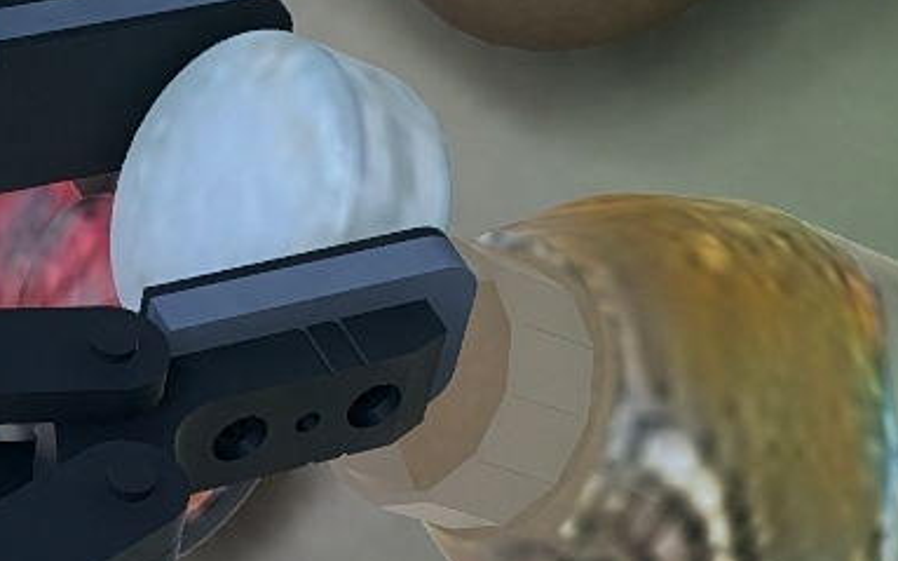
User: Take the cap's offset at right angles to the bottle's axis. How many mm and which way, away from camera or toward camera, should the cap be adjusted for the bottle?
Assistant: 4 mm away from the camera.
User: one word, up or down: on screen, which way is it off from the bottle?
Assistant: up
